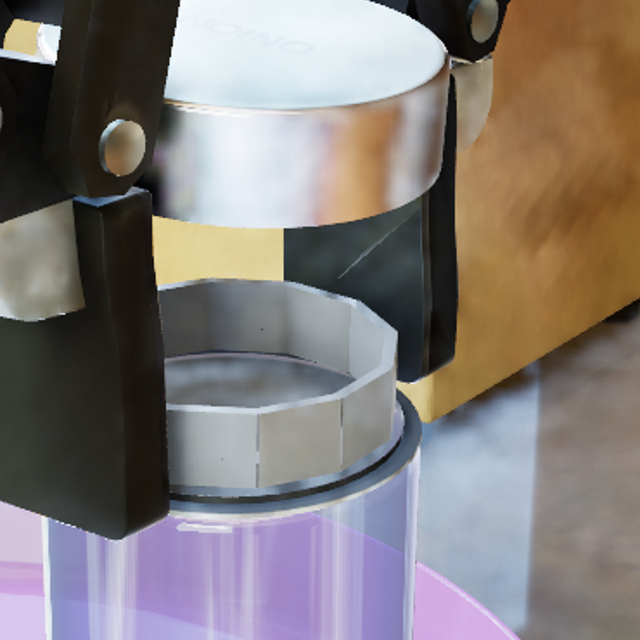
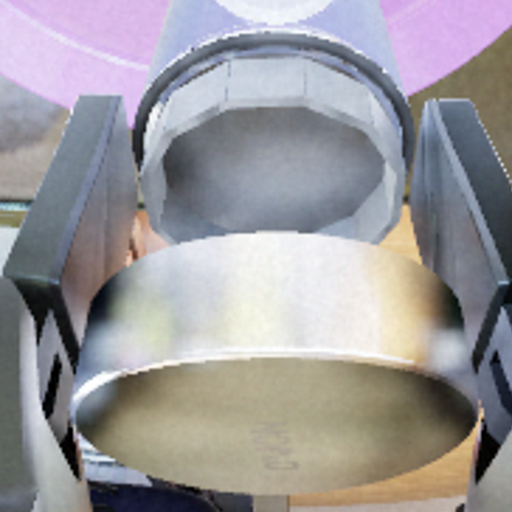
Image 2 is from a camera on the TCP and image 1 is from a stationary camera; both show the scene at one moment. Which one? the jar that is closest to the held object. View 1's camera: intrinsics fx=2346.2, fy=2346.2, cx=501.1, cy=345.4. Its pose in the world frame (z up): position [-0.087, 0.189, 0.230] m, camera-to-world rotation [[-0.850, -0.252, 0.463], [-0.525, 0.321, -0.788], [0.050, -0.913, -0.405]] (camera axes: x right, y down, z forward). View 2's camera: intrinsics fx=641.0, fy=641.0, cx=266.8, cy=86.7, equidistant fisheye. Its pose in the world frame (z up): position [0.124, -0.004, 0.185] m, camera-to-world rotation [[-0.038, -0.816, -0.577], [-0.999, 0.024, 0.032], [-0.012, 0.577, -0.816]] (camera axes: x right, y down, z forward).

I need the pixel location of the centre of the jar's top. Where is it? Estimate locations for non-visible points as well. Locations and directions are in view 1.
(232, 341)
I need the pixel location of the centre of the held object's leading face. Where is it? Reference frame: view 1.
(240, 149)
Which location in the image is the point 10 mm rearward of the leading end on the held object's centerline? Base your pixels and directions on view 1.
(245, 61)
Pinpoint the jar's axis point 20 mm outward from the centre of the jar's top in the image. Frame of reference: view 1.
(232, 172)
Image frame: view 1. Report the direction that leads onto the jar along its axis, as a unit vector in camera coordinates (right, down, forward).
[-0.05, 0.91, 0.41]
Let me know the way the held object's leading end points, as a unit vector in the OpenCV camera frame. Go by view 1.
[-0.10, 0.90, 0.43]
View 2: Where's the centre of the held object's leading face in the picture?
(275, 345)
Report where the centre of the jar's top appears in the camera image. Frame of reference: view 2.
(273, 203)
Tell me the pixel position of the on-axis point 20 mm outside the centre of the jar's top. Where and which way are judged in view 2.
(272, 323)
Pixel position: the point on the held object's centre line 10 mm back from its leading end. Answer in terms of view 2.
(275, 424)
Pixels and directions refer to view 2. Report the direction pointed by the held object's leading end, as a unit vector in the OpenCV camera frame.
[0.01, -0.62, 0.78]
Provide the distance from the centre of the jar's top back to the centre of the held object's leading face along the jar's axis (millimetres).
22.7
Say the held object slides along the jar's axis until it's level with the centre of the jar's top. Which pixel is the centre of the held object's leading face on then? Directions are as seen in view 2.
(275, 207)
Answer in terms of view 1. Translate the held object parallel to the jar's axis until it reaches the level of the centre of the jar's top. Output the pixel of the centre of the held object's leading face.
(239, 341)
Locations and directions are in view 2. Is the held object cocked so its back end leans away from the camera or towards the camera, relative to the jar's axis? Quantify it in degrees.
3 degrees away
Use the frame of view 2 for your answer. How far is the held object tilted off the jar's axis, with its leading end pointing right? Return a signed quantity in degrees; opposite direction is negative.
0
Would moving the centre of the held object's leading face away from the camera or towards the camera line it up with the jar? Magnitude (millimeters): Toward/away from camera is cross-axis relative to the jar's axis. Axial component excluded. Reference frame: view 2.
0.7 mm towards
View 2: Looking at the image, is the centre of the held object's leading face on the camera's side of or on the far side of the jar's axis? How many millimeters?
0.7 mm to the far side
